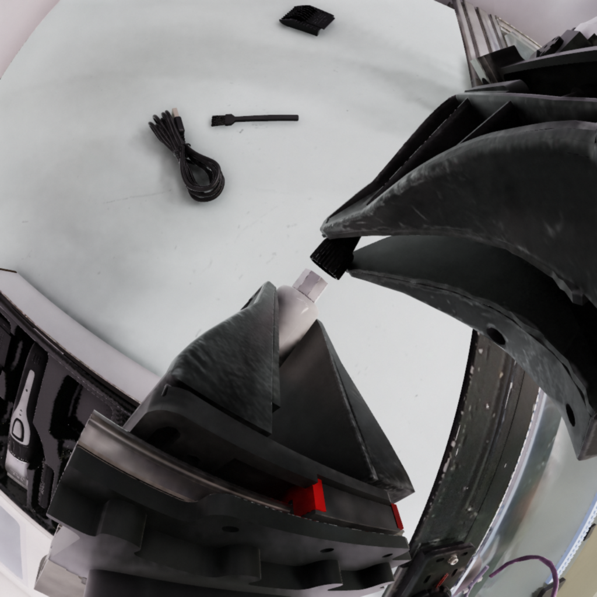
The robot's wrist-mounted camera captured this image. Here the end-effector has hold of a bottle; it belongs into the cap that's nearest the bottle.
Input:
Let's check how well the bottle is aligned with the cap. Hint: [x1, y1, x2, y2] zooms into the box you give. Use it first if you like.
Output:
[250, 230, 360, 340]
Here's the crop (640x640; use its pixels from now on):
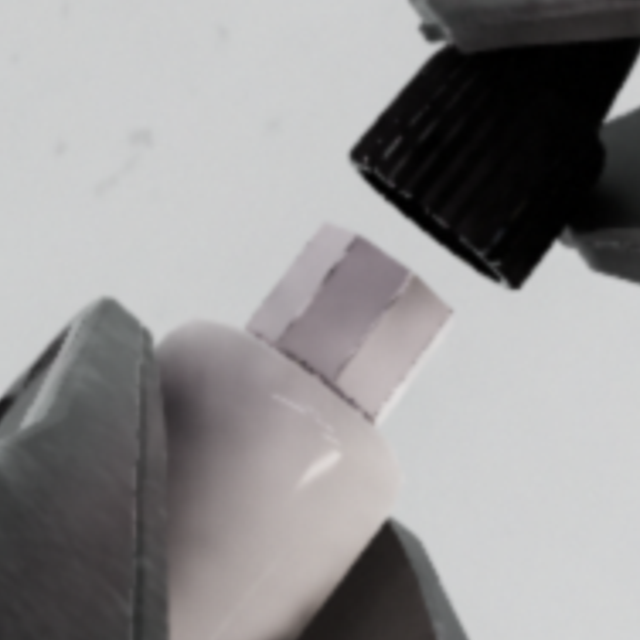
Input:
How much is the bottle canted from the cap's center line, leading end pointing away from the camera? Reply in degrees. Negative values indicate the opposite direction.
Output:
+7
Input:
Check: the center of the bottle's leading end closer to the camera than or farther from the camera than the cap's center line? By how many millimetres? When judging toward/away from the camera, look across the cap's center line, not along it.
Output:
Unclear from this view: probably between 10.0 mm closer and 2.0 mm farther. A closer look or another angle would help.
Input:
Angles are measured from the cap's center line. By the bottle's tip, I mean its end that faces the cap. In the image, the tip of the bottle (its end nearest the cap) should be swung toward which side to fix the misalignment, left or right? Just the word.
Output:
right
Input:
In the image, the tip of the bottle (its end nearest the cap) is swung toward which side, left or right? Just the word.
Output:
left
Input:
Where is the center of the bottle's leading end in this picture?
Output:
(389, 274)
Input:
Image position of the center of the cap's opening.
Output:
(430, 225)
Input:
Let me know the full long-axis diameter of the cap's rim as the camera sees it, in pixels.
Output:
182 px
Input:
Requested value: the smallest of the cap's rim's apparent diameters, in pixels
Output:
18 px
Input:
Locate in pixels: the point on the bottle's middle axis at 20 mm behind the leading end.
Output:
(219, 501)
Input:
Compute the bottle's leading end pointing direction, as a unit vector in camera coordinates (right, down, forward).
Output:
[0.60, -0.80, 0.09]
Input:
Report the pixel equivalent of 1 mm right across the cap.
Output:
13.7
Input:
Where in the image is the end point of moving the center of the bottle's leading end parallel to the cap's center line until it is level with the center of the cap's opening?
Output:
(432, 220)
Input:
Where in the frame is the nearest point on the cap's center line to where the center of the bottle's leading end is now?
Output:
(388, 277)
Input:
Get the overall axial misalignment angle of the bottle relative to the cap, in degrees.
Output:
7 degrees
